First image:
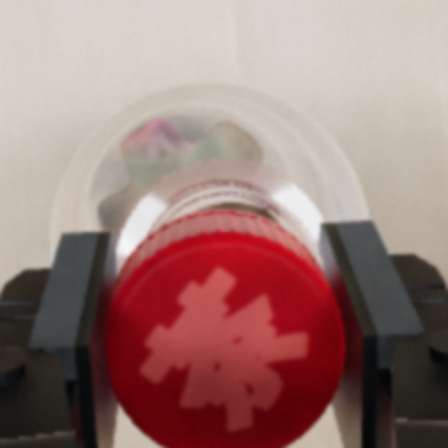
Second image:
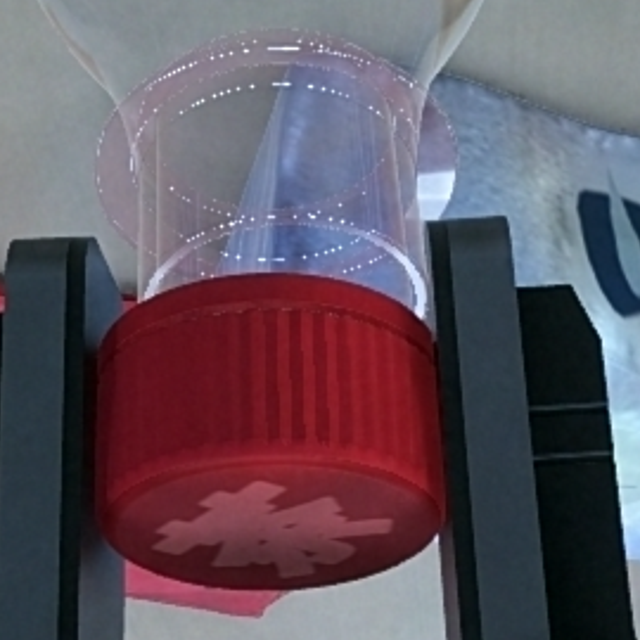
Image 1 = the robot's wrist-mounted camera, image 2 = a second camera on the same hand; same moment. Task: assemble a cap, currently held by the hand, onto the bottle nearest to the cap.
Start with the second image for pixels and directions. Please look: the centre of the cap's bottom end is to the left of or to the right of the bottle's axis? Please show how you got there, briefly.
Leading end at (268, 362), bottle at (284, 309)
Gap along the axis ≈ 2.3 mm
Pushed straight on, it lands at (267, 340)
Its miss has a component of 19.0 px to the left
Scale that way ≈ 11.59 px/mm
Offset = 19.0 / 11.59 = 1.6 mm
Answer: Left
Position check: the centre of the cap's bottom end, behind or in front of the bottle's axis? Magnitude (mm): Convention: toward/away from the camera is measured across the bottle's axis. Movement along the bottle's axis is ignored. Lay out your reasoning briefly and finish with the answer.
Leading end at (268, 362), bottle at (284, 309)
Gap along the axis ≈ 2.3 mm
Pushed straight on, it lands at (267, 340)
Its miss has a component of 29.6 px away from the viewer
Scale that way ≈ 6.92 px/mm
Offset = 29.6 / 6.92 = 4.3 mm
Answer: 4.3 mm behind
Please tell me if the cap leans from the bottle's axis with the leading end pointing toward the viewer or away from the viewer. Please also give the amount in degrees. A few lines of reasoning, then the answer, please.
Leading end at (268, 362)
10 mm back along its center line: (270, 466)
If it were straight, that would be at (272, 460)
The difference has a component of 6.5 px away from the viewer
At about 6.29 px/mm, that's 6.5 / 6.29 = 1.0 mm
Its back end leans asin(1.0 / 10) = 6° that way, so its leading end points toward the viewer
Answer: 6° toward
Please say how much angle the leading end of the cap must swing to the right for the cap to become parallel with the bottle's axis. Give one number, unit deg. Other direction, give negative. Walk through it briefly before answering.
Leading end at (268, 362)
10 mm back along its center line: (270, 466)
If it were straight, that would be at (272, 460)
The difference has a component of 2.7 px to the left
At about 12.01 px/mm, that's 2.7 / 12.01 = 0.2 mm
Its back end leans asin(0.2 / 10) = 1° that way, so its leading end points to the right
Answer: -1
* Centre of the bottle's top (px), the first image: (232, 284)
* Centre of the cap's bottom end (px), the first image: (220, 318)
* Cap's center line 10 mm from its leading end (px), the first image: (222, 339)
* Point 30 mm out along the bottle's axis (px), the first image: (248, 319)
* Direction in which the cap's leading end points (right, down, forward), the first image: [0.01, -0.19, 0.98]
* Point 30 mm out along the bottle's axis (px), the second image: (301, 631)
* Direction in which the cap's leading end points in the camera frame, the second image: [-0.03, -0.88, 0.47]
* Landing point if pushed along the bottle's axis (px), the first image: (219, 316)
